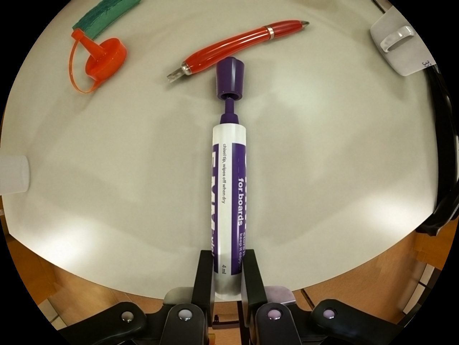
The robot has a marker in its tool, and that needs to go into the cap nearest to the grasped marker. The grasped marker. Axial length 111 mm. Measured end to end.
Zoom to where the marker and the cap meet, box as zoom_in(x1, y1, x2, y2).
zoom_in(180, 50, 280, 150)
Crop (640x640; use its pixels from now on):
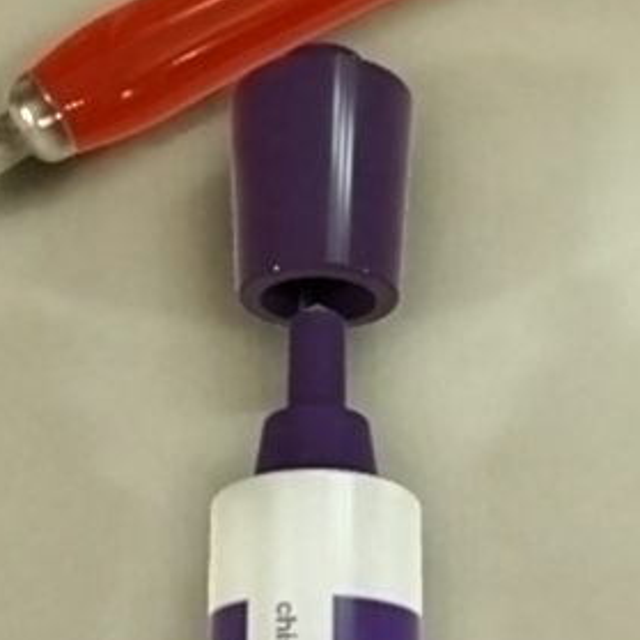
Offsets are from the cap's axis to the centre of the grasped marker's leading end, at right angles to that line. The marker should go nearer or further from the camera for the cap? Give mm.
Further, 7.7 mm.
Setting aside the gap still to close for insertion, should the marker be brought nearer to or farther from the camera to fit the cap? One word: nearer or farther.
farther
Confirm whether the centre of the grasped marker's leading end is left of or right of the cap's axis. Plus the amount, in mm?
0.1 mm left
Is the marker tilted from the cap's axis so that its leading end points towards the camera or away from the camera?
away
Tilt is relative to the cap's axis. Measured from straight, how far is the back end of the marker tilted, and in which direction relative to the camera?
7°, toward the camera
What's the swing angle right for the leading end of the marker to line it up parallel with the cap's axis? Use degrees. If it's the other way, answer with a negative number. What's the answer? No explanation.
1
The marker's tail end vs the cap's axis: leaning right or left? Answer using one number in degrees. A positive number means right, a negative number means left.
1
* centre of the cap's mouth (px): (318, 301)
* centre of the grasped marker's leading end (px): (317, 304)
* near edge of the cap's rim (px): (318, 276)
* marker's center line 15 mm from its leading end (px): (316, 459)
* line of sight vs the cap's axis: 66°
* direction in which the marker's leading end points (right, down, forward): [0.01, -1.00, 0.07]
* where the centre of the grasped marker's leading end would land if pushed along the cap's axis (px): (318, 266)
